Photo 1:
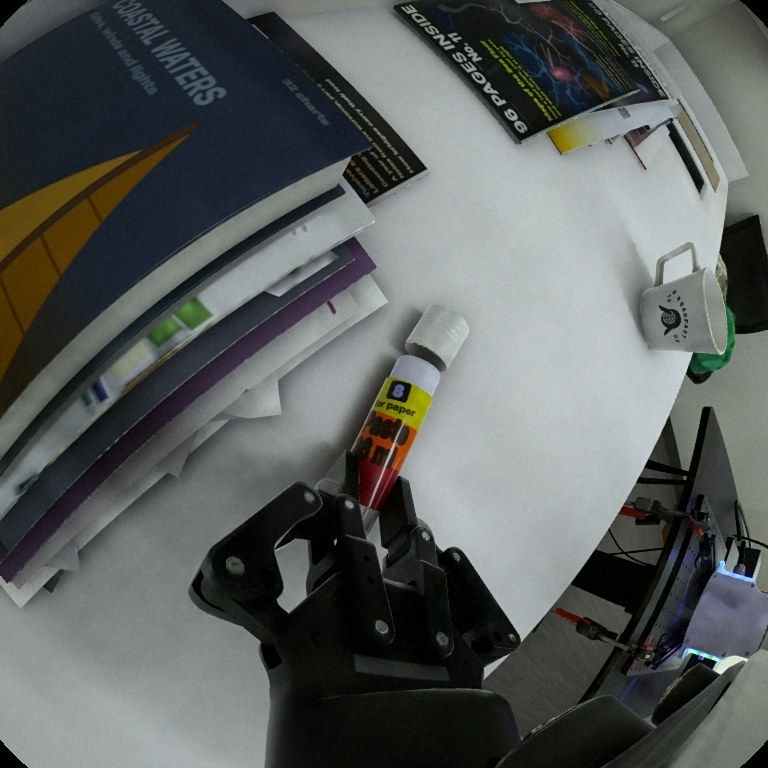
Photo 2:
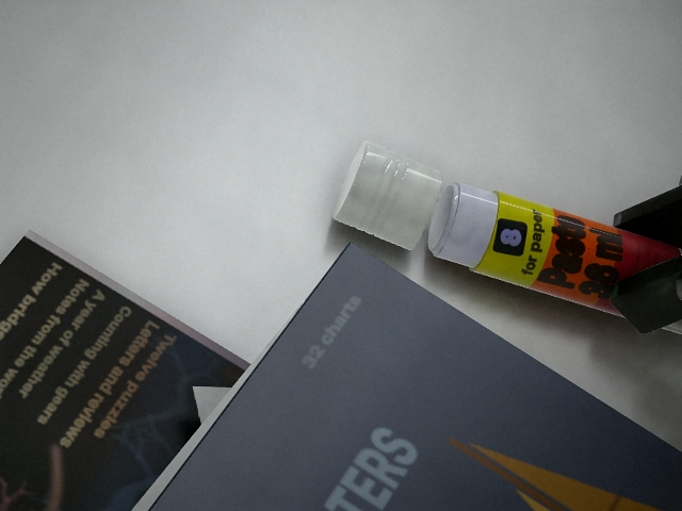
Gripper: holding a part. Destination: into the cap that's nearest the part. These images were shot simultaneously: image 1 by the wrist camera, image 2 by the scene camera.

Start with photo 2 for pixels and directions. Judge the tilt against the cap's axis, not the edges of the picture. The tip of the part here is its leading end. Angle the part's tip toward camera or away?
away

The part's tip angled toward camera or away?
toward

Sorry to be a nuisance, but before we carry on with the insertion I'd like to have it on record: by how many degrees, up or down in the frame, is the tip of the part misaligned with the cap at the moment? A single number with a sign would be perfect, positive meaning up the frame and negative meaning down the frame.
-5°
